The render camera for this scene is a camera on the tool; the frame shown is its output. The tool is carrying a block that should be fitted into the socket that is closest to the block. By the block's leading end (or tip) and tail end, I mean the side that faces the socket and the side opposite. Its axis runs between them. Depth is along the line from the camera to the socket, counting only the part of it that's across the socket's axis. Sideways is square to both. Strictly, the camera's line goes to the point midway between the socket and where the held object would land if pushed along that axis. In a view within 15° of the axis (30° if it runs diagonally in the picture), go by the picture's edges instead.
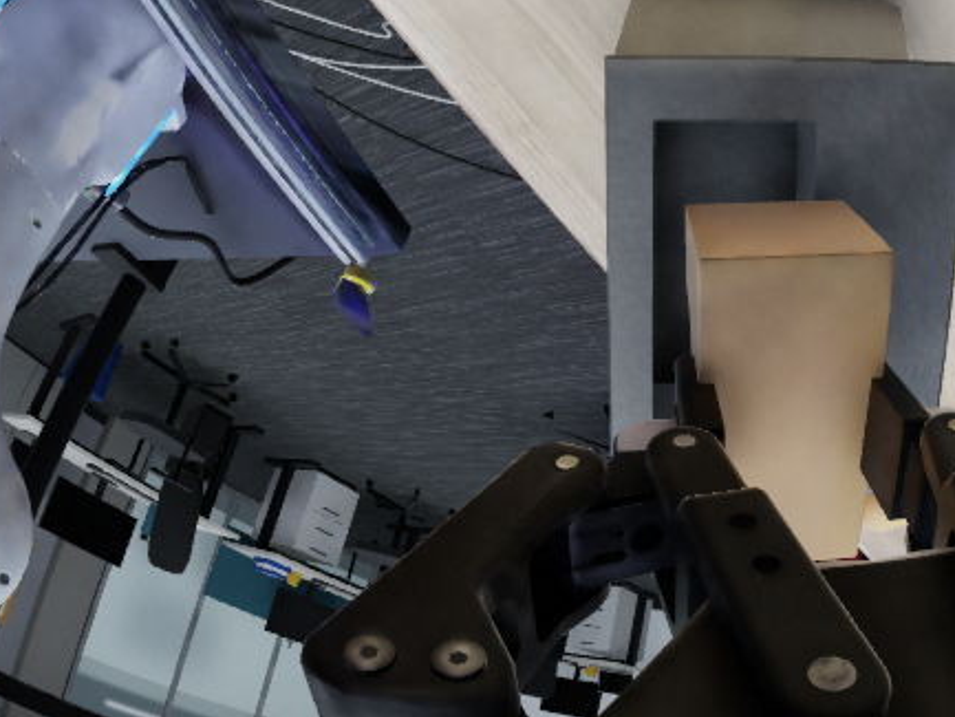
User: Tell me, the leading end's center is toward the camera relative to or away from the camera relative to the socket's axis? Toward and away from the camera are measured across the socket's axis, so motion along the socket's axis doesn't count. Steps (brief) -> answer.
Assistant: Leading end at (760, 347), socket at (732, 277)
Gap along the axis ≈ 4.5 mm
Pushed straight in, it lands at (757, 341)
Its miss has a component of 68.0 px away from the camera
Scale that way ≈ 3.75 px/mm
Offset = 68.0 / 3.75 = 18.1 mm
Answer: Away

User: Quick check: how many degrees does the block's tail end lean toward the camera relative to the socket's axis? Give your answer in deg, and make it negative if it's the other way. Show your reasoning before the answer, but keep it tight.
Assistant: If it were straight, the block would be seen about 23° from end-on
It's seen about 28° from end-on
Its tail end leans 28 - 23 = 5° away from the camera, so its leading end points toward the camera
Answer: -5

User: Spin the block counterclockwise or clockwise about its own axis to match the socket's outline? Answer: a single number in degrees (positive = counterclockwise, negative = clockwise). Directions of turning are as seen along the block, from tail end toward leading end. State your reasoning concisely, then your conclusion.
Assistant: Across its leading end, its midline runs from (684, 350) to (833, 343)
Matched to the socket, that would run from (684, 349) to (833, 345)
So it's rolled about 1° counterclockwise
Answer: -1

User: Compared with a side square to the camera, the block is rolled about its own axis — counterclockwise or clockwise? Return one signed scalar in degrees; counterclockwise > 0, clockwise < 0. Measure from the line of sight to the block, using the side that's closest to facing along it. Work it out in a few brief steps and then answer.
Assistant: Across its leading end, its midline runs from (684, 350) to (833, 343)
Square to the camera, that would run from (689, 372) to (830, 321)
So it's rolled about 19° clockwise
Answer: -19

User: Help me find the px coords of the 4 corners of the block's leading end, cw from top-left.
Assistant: (683, 202), (842, 198), (821, 466), (684, 474)

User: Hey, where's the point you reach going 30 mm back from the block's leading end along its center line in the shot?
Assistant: (781, 409)

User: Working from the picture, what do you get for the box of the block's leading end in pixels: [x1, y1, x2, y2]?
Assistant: [683, 198, 842, 474]

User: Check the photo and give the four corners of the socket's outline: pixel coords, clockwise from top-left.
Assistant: (652, 119), (817, 120), (801, 416), (652, 419)

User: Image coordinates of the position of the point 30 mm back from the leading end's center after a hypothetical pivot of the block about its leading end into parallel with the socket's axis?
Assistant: (779, 399)

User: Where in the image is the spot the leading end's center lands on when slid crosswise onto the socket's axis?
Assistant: (734, 283)
